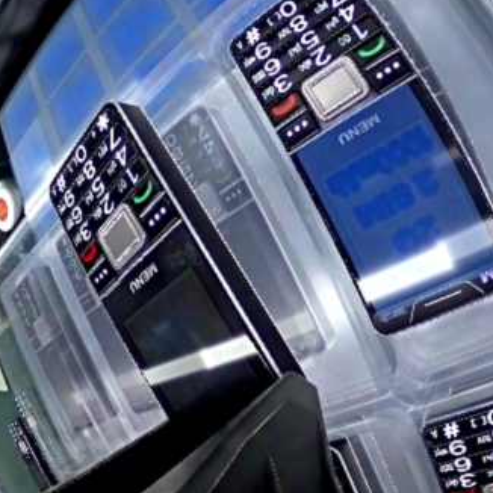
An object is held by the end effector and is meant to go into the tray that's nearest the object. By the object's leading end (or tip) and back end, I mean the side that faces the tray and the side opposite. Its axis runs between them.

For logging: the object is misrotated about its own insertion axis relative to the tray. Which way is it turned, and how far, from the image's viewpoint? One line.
counterclockwise 6.0 degrees
